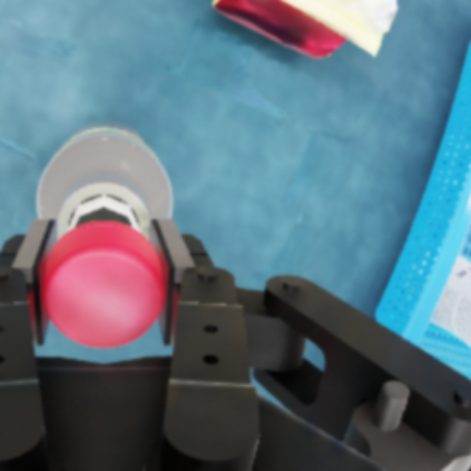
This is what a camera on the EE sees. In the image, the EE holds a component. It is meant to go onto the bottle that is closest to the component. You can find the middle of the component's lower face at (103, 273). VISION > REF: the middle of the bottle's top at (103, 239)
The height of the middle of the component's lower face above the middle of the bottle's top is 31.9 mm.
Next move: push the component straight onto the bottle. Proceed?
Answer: Not yet. Tilt the component's tail end 8 degrees to the near side, pivoting on its leading end. Then push it straight on.

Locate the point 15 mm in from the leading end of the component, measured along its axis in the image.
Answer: (103, 300)

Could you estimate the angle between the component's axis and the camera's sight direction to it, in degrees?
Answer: 26 degrees

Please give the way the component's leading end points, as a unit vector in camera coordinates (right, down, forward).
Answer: [0.00, -0.34, 0.94]

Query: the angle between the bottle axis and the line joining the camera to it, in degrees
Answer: 15 degrees

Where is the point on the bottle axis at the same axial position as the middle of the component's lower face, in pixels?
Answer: (102, 271)

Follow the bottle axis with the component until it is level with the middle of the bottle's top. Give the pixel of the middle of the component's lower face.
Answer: (104, 241)
